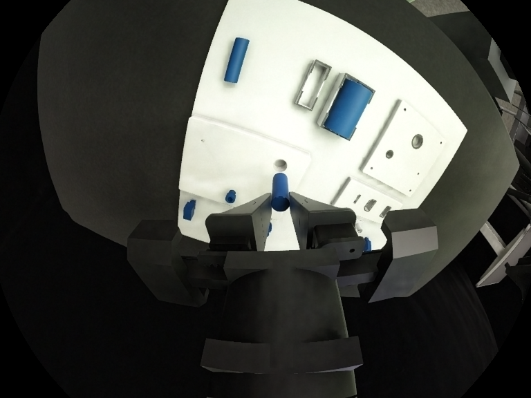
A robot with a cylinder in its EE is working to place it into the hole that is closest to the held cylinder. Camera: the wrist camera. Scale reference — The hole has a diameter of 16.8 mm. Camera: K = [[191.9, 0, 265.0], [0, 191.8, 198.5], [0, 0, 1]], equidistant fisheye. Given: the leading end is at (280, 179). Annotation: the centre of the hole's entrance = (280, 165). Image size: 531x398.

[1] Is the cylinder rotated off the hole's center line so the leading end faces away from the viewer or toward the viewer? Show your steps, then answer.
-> If it were straight, the cylinder would be seen about 30° from end-on
It's seen about 26° from end-on
Its back end leans 30 - 26 = 4° toward the viewer, so its leading end points away from the viewer
Answer: Away
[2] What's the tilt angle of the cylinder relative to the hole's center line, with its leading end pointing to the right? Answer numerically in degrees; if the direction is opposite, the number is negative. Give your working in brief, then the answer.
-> Leading end at (280, 179)
30 mm back along its center line: (280, 193)
If it were straight, that would be at (280, 194)
The difference has a component of 0.4 px to the left
At about 1.06 px/mm, that's 0.4 / 1.06 = 0.4 mm
Its back end leans asin(0.4 / 30) = 1° that way, so its leading end points to the right
Answer: 1
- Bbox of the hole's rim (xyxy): [272, 159, 287, 172]
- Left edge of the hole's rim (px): (272, 166)
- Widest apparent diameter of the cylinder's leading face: 15 px
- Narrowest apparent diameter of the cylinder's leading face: 13 px
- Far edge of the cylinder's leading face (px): (280, 185)
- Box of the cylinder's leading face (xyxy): [272, 172, 287, 185]
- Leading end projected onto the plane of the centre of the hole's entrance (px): (279, 168)
